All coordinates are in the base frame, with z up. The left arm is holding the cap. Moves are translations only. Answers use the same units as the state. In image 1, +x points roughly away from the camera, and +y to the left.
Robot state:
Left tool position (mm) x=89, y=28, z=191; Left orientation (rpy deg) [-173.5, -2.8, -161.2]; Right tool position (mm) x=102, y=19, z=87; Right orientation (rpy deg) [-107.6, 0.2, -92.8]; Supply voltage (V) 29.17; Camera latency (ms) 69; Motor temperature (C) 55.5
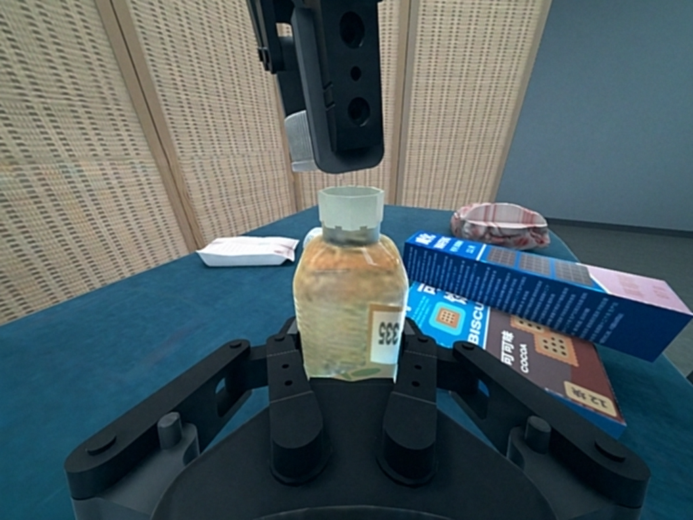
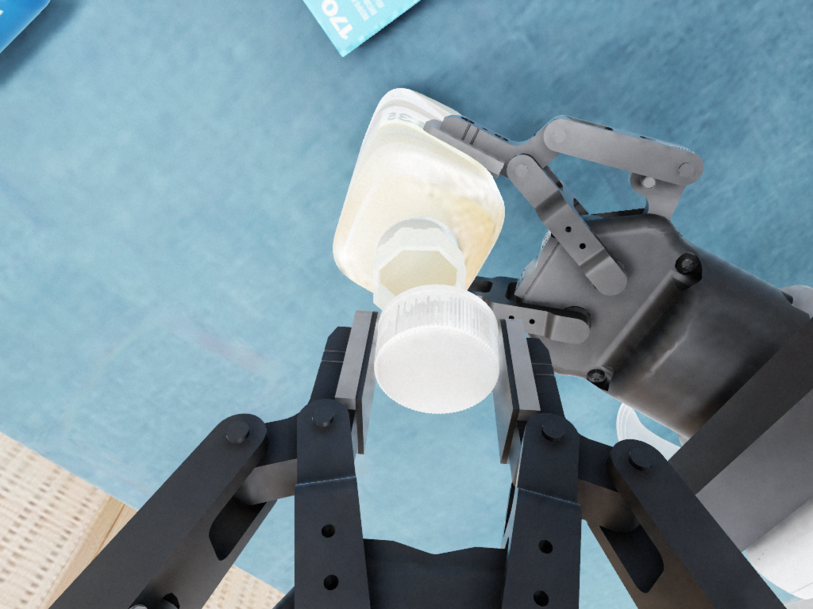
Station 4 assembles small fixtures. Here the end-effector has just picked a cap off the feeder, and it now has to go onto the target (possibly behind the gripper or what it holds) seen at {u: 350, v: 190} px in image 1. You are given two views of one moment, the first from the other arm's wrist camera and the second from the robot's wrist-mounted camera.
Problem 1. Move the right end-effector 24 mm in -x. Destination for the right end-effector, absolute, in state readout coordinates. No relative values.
x=78, y=19, z=87
